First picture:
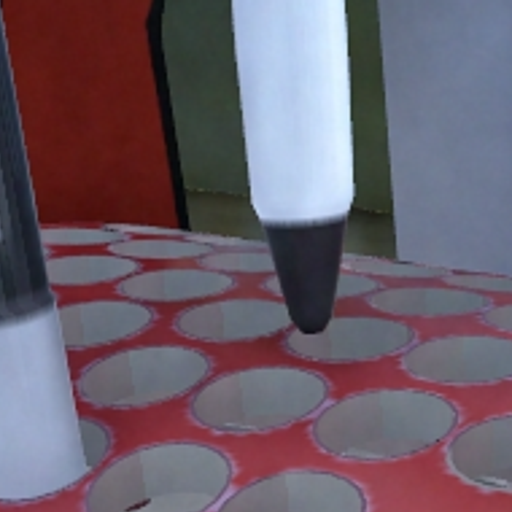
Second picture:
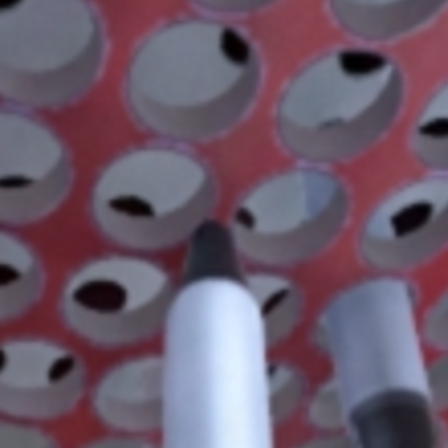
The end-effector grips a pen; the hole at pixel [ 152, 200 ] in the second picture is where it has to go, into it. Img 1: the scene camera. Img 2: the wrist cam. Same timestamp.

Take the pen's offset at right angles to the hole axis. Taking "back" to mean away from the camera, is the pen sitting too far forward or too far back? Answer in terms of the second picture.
too far back

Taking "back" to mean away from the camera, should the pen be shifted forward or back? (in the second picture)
forward

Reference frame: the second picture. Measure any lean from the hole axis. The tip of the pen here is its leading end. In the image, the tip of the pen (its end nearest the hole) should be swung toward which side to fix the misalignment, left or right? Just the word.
left

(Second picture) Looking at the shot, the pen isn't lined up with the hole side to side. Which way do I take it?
Left

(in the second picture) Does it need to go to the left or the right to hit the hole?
left
